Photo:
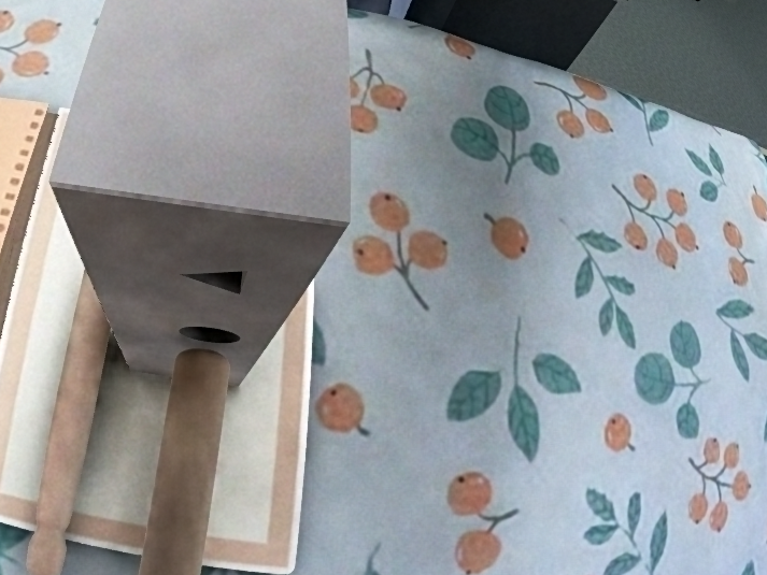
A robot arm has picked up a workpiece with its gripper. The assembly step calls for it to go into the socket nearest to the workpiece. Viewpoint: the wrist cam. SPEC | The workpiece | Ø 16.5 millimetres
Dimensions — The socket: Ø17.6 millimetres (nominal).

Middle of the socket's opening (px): (209, 335)
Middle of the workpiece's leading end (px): (204, 350)
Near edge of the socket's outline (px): (210, 327)
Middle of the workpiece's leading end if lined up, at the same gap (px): (208, 343)
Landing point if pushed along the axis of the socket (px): (205, 342)
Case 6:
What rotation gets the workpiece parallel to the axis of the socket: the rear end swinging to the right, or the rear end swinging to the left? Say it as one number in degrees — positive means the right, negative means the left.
0
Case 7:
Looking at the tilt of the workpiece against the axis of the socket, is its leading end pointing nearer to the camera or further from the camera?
Further
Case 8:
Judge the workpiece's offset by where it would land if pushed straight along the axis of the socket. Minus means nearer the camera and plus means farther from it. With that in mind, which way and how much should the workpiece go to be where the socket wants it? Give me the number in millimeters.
-10.2 mm
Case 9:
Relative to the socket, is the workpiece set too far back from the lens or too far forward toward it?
Too far back from the lens, 10.2 mm.
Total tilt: 5 degrees
